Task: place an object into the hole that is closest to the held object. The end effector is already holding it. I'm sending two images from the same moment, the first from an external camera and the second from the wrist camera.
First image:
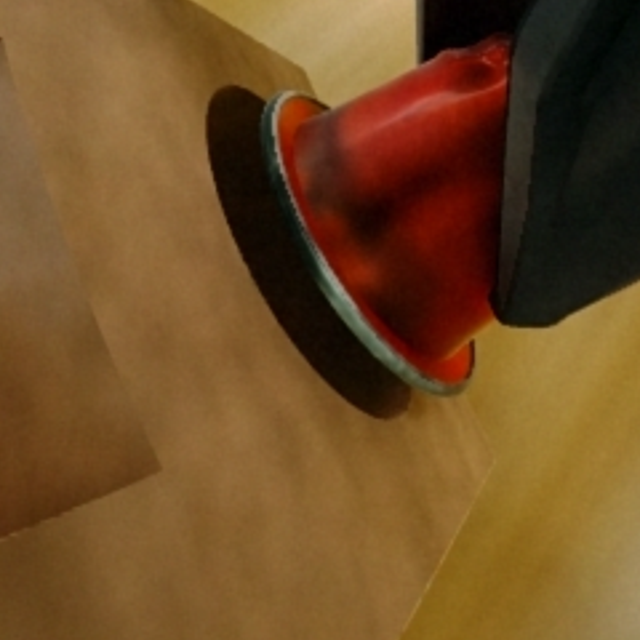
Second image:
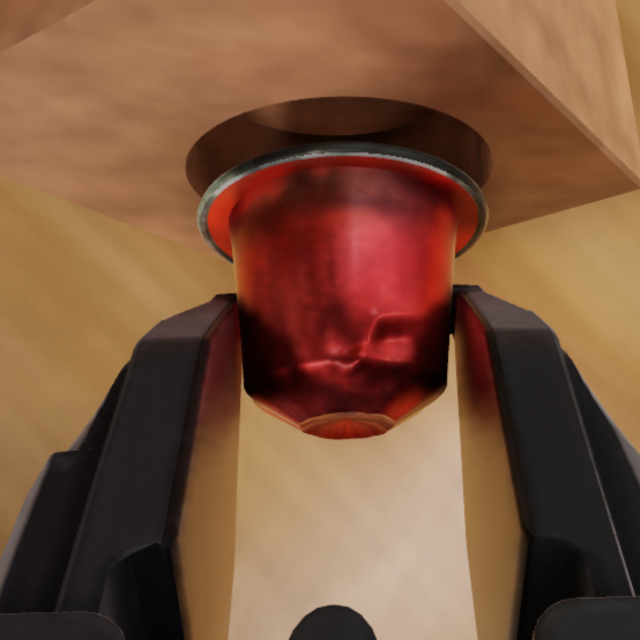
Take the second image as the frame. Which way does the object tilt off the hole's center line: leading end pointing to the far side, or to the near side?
far side

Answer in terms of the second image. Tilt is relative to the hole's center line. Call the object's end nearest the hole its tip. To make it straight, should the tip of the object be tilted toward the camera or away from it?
The tip should be tilted 5.6° toward the camera.

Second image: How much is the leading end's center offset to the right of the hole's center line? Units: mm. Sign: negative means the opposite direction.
0

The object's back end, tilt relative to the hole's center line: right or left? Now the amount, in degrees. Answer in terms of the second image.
left, 0.5°

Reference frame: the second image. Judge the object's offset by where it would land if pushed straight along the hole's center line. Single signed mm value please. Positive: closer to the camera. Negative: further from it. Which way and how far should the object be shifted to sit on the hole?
3

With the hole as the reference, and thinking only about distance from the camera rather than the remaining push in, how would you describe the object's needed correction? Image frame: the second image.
Closer to the camera
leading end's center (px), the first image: [369, 243]
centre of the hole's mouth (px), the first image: [317, 248]
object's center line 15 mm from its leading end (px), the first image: [487, 170]
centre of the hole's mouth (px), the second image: [341, 175]
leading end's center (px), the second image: [344, 217]
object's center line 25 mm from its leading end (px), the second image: [347, 405]
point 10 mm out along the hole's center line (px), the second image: [343, 247]
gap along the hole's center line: 5 mm
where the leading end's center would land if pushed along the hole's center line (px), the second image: [343, 186]
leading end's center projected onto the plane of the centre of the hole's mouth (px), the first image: [333, 262]
